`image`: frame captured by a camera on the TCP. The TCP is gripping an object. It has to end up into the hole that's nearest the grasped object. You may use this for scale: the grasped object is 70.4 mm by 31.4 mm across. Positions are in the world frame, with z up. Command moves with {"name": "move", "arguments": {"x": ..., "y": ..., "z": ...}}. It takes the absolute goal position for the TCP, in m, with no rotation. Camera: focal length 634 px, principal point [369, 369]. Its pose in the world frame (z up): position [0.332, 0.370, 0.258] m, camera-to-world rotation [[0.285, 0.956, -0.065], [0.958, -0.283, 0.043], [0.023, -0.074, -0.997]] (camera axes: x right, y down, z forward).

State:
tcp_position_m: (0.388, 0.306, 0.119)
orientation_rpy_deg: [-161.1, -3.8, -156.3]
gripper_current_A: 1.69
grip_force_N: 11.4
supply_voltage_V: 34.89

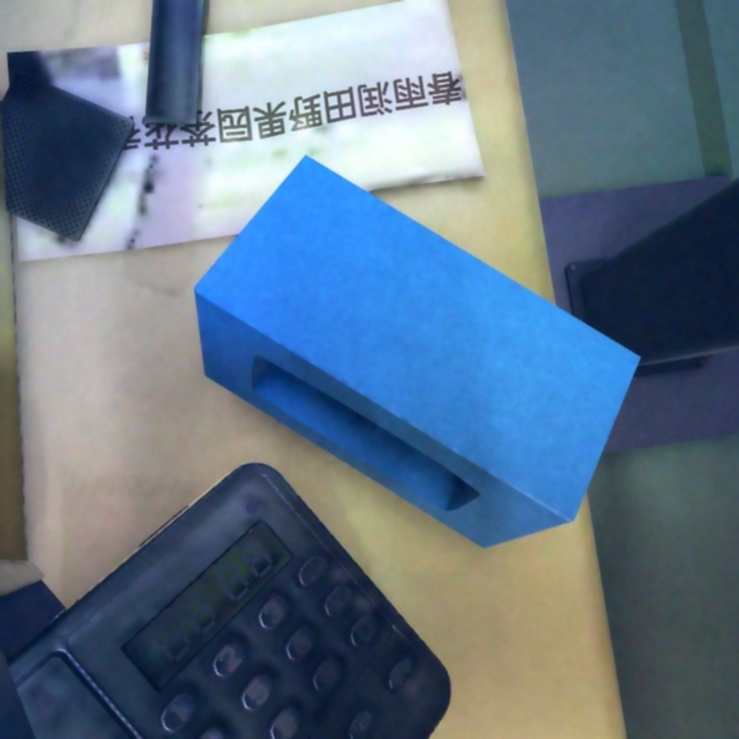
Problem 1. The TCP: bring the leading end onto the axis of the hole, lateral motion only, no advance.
{"name": "move", "arguments": {"x": 0.383, "y": 0.293, "z": 0.101}}

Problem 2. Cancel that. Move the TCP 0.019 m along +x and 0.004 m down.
{"name": "move", "arguments": {"x": 0.407, "y": 0.306, "z": 0.115}}
